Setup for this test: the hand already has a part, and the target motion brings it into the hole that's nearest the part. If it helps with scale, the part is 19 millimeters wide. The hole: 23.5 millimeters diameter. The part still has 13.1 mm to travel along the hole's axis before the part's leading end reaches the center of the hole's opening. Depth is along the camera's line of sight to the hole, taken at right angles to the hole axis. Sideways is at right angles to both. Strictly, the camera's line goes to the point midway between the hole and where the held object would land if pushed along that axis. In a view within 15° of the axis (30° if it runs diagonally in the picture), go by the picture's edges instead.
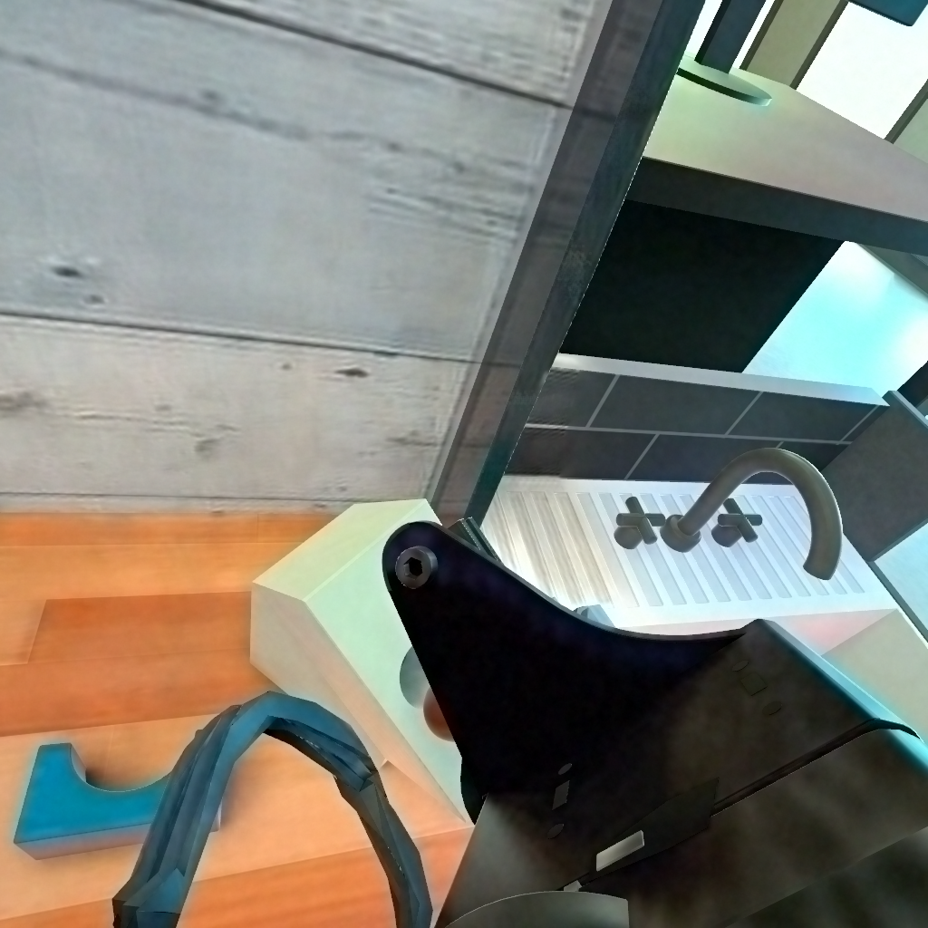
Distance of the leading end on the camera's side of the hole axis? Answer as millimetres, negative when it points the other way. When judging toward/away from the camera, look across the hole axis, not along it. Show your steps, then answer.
Leading end at [440, 709], hole at [432, 672]
Gap along the axis ≈ 13.1 mm
Pushed straight in, it lands at [419, 697]
Its miss has a component of 1.2 px nearer to the camera
Scale that way ≈ 2.63 px/mm
Offset = 1.2 / 2.63 = 0.5 mm
Final answer: 0.5

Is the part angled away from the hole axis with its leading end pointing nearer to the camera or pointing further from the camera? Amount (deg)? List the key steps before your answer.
Leading end at [440, 709]
10 mm back along its center line: [464, 705]
If it were straight, that would be at [458, 718]
The difference has a component of 2.7 px further from the camera
At about 2.83 px/mm, that's 2.7 / 2.83 = 1.0 mm
Its back end leans asin(1.0 / 10) = 6° that way, so its leading end points nearer to the camera
Final answer: nearer, 6 degrees

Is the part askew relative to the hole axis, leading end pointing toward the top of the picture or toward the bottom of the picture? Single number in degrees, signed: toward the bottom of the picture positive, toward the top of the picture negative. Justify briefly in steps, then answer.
Leading end at [440, 709]
10 mm back along its center line: [464, 705]
If it were straight, that would be at [458, 718]
The difference has a component of 14.6 px toward the top of the picture
At about 3.75 px/mm, that's 14.6 / 3.75 = 3.9 mm
Its back end leans asin(3.9 / 10) = 23° that way, so its leading end points toward the bottom of the picture
Final answer: 23

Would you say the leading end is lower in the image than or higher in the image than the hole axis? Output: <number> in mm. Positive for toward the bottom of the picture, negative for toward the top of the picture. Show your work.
Leading end at [440, 709], hole at [432, 672]
Gap along the axis ≈ 13.1 mm
Pushed straight in, it lands at [419, 697]
Its miss has a component of 28.5 px toward the bottom of the picture
Scale that way ≈ 3.33 px/mm
Offset = 28.5 / 3.33 = 8.6 mm
Final answer: 8.6

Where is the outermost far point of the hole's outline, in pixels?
[458, 685]

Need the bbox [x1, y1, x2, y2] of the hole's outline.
[399, 634, 462, 710]

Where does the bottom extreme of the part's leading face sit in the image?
[435, 738]

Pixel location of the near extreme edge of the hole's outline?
[403, 658]

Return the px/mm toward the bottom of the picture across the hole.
3.3

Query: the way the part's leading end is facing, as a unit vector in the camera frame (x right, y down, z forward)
[-0.73, 0.36, 0.59]

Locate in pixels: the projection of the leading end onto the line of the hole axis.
[453, 681]

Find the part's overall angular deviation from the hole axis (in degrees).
24 degrees
